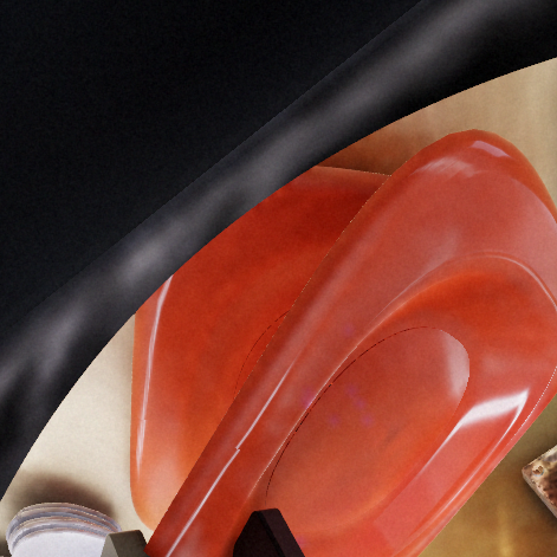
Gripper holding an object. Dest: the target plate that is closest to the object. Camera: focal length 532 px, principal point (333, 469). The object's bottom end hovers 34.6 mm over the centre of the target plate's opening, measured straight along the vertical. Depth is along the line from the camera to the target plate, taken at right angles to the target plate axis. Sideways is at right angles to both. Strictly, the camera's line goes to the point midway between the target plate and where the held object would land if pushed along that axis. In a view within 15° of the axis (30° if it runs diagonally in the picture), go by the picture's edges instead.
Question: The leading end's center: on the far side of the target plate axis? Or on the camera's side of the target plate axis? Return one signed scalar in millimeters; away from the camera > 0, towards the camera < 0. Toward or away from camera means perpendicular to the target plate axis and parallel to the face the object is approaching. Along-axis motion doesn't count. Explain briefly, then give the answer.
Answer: Leading end at (373, 439), target plate at (348, 401)
Gap along the axis ≈ 34.6 mm
Pushed straight in, it lands at (327, 370)
Its miss has a component of 37.1 px towards the camera
Scale that way ≈ 1.73 px/mm
Offset = 37.1 / 1.73 = 21.4 mm
=> -21.4
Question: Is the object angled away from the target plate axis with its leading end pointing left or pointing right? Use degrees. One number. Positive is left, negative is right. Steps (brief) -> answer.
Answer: Leading end at (373, 439)
10 mm back along its center line: (394, 459)
If it were straight, that would be at (389, 462)
The difference has a component of 6.4 px right
At about 3.27 px/mm, that's 6.4 / 3.27 = 2.0 mm
Its back end leans asin(2.0 / 10) = 12° that way, so its leading end points left
=> 12
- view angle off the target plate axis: 53°
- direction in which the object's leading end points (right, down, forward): [-0.61, -0.64, 0.46]
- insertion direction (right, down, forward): [-0.43, -0.73, 0.53]
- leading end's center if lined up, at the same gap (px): (392, 466)
